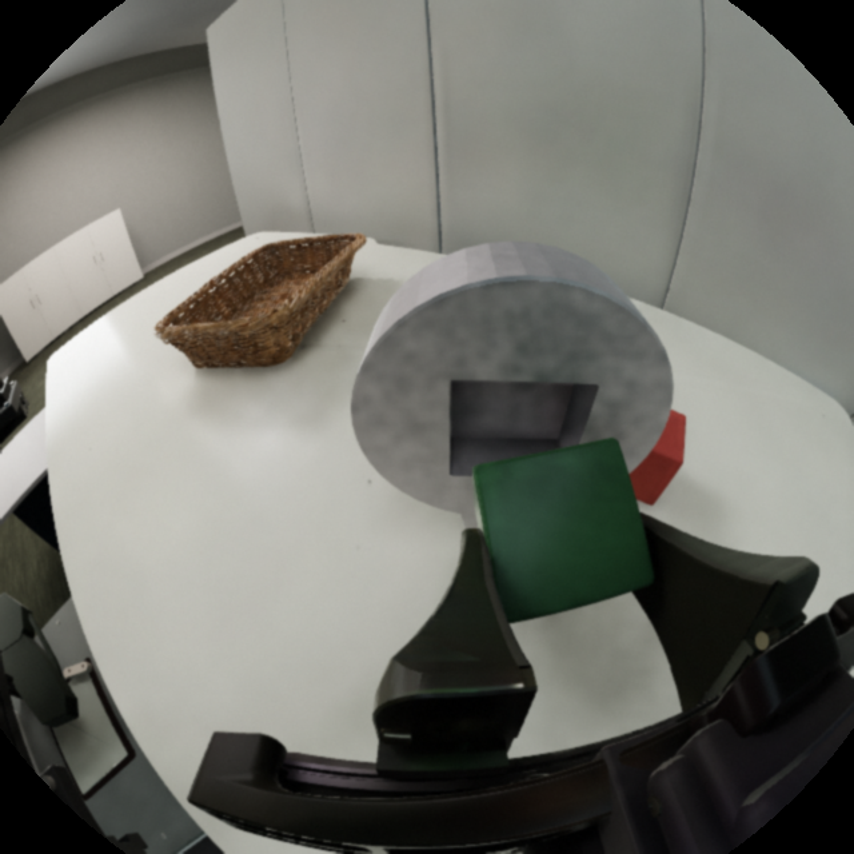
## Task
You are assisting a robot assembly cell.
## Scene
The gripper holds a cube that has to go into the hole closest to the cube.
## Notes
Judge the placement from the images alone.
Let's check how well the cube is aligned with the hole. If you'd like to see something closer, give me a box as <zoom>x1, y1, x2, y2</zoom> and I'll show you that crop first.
<zoom>340, 230, 740, 630</zoom>
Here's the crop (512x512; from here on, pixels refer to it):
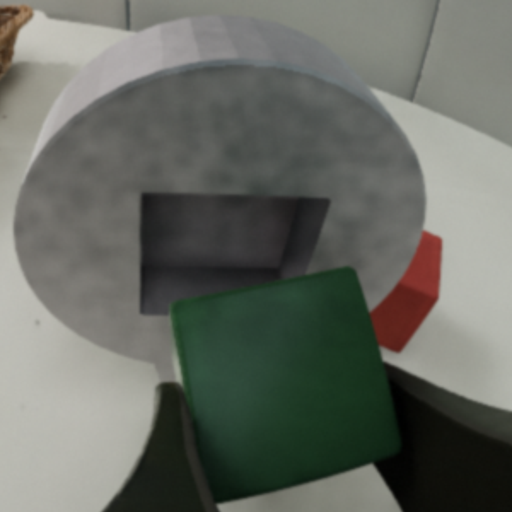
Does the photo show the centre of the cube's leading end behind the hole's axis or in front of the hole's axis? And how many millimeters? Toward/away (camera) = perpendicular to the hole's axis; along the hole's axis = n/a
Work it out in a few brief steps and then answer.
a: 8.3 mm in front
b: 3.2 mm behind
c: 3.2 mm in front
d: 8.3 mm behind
Leading end at (251, 311), hole at (226, 263)
Gap along the axis ≈ 12.5 mm
Pushed straight in, it lands at (246, 278)
Its miss has a component of 17.8 px away from the viewer
Scale that way ≈ 2.15 px/mm
Offset = 17.8 / 2.15 = 8.3 mm
So: d
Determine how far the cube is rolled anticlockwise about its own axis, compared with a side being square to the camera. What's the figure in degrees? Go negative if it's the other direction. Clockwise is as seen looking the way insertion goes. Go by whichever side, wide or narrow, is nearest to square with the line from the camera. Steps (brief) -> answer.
Across its leading end, its midline runs from (169, 326) to (327, 294)
Square to the camera, that would run from (171, 331) to (330, 289)
So it's rolled about 13° clockwise
So: -13
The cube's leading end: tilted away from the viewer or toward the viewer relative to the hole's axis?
Toward
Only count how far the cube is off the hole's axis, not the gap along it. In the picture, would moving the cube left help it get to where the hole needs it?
Yes
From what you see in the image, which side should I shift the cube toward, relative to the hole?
The left
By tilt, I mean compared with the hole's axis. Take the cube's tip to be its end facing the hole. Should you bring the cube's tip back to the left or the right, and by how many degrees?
The right, 6°
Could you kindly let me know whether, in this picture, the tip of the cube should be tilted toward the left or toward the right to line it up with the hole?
The tip should be tilted toward the right.
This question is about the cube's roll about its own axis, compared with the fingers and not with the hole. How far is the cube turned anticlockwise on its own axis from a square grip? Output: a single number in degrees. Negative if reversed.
7
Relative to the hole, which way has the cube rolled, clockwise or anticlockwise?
Anticlockwise
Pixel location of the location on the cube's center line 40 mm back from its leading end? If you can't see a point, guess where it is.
(280, 445)
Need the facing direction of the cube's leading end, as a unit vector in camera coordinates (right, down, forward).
[-0.14, -0.90, 0.42]
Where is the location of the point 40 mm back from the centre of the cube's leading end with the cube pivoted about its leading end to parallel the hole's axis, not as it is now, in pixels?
(266, 439)
